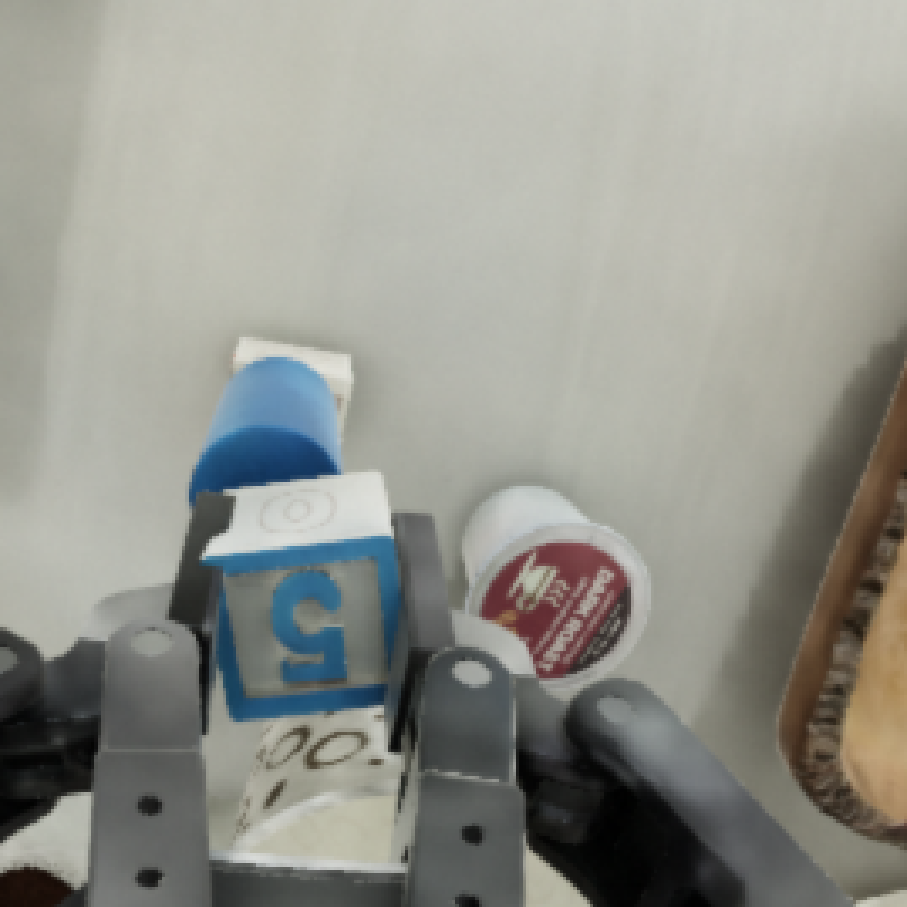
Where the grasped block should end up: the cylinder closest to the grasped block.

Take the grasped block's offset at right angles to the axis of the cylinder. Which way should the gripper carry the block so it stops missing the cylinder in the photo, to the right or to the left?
It should carry it to the left.

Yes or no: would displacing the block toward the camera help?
Yes

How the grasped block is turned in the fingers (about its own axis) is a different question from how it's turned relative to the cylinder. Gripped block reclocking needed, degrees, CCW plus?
-13°

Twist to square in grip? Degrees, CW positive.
+13°

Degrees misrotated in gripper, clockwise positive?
-13°
